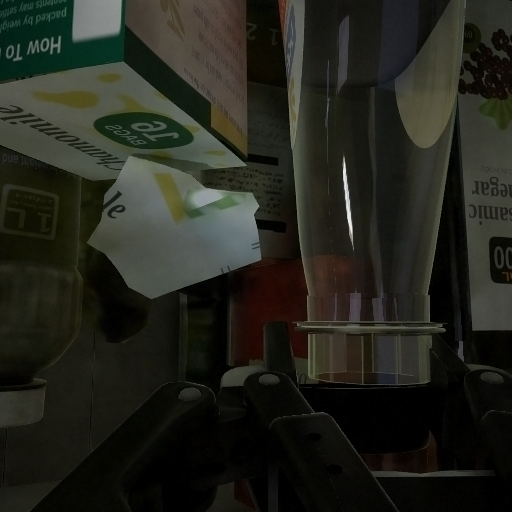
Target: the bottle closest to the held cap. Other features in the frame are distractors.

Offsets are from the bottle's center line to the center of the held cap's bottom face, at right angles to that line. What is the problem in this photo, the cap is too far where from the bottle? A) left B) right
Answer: A
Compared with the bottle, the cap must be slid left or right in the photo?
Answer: Right
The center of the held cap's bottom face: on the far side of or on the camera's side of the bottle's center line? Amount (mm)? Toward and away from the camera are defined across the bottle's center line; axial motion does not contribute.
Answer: Hard to tell from this view: somewhere between 3 mm to the camera's side and 9 mm to the far side. I'd look again from closer, or from another side.
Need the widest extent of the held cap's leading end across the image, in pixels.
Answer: 144 px
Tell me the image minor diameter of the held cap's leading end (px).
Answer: 6 px
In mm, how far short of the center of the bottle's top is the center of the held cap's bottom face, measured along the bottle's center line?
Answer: 2 mm
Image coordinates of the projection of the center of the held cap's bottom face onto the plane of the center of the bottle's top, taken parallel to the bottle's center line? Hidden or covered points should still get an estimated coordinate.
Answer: x=353, y=377
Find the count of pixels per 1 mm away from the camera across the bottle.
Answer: 0.4
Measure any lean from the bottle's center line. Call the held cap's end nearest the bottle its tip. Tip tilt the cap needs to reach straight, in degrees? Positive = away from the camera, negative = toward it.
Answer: -4.3°
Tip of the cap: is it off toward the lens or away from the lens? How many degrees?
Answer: Away from the lens, 4.3°
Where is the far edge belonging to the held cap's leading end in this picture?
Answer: x=354, y=382
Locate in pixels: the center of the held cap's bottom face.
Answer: x=353, y=384
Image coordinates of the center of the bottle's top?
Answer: x=368, y=377
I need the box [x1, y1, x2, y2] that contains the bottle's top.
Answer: [308, 371, 431, 385]
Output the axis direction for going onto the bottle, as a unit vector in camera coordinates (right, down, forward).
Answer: [0.01, -0.99, 0.12]
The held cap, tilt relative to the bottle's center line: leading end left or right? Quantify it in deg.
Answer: Left, 1.9 deg
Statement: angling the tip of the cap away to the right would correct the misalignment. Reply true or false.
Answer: true
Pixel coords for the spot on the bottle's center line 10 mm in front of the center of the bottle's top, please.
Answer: x=368, y=413
